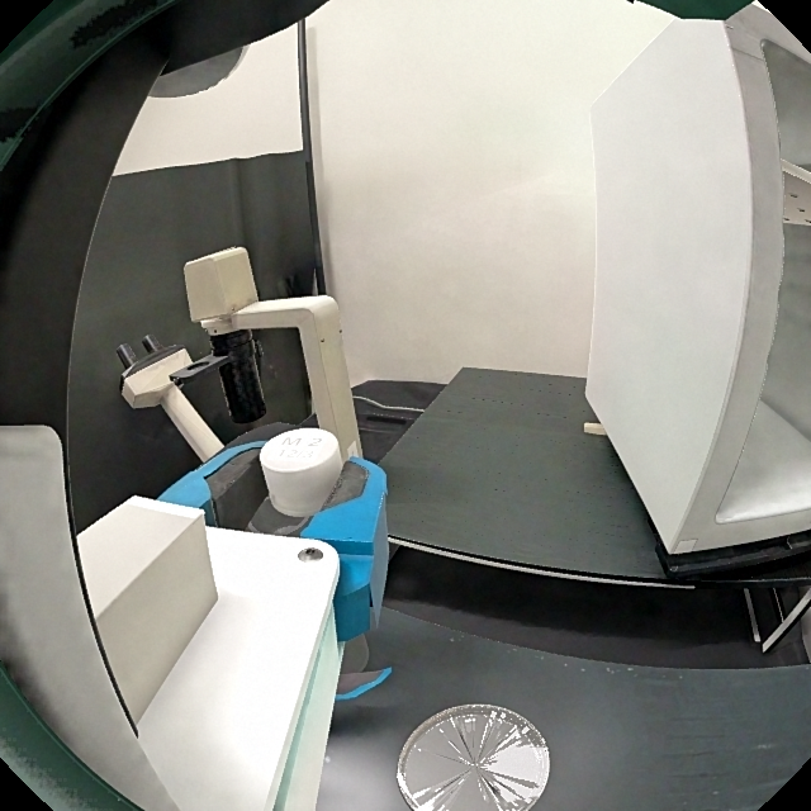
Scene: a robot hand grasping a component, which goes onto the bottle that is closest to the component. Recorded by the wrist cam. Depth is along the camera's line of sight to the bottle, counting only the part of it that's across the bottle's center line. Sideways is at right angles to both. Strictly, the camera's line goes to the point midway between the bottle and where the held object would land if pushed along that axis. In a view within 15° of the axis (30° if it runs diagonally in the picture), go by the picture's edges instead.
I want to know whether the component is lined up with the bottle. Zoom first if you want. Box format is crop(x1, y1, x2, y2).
crop(190, 360, 430, 600)
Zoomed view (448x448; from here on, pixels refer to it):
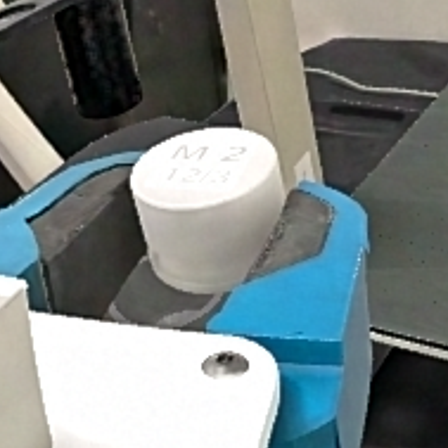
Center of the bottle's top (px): (165, 287)
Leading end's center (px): (221, 244)
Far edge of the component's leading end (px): (207, 206)
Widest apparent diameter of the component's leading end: 145 px
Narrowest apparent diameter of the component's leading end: 87 px
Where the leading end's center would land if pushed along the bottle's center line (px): (225, 257)
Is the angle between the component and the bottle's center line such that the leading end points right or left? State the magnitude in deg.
1° left
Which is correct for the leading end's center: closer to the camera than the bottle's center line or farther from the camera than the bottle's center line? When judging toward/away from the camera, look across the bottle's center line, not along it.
Farther
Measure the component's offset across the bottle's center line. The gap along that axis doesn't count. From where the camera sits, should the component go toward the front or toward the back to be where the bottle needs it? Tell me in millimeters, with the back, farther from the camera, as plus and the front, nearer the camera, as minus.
-5.8 mm
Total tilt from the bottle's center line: 1°
